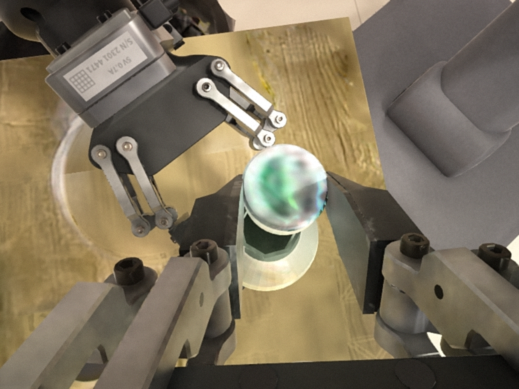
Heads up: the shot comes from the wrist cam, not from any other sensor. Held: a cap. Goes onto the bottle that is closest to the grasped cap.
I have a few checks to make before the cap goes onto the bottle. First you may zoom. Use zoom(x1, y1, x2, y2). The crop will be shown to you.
zoom(190, 130, 410, 350)
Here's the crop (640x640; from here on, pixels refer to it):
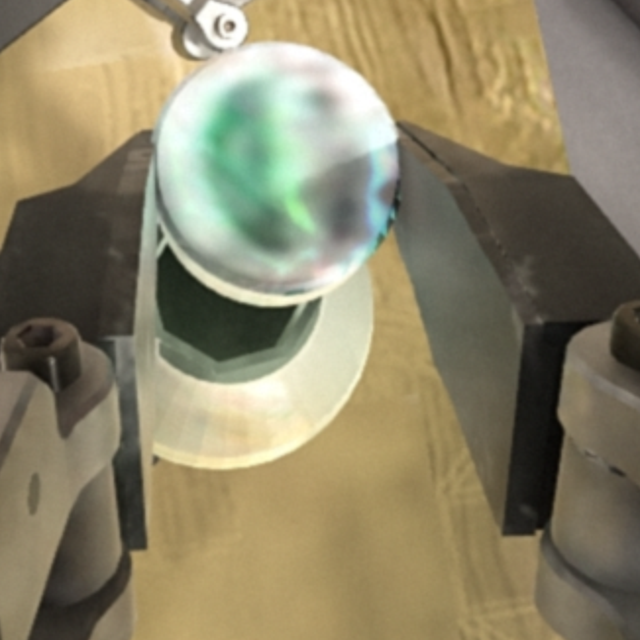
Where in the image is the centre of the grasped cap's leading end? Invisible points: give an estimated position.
[269, 189]
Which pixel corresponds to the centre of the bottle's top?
[230, 277]
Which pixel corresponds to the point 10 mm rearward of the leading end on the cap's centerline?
[275, 172]
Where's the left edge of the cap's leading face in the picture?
[151, 189]
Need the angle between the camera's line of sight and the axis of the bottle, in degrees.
5°
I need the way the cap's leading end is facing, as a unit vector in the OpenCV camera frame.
[0.00, 0.21, 0.98]
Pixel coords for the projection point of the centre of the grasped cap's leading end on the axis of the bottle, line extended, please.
[232, 275]
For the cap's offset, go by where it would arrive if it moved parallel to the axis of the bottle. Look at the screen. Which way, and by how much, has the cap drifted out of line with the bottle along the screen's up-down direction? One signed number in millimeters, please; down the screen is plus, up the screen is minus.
-11.2 mm
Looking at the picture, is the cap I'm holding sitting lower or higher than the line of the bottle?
higher
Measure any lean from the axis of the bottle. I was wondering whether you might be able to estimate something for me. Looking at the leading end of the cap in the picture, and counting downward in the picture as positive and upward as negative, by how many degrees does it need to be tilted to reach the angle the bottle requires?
-3°
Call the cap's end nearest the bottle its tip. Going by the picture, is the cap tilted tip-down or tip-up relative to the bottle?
tip-down
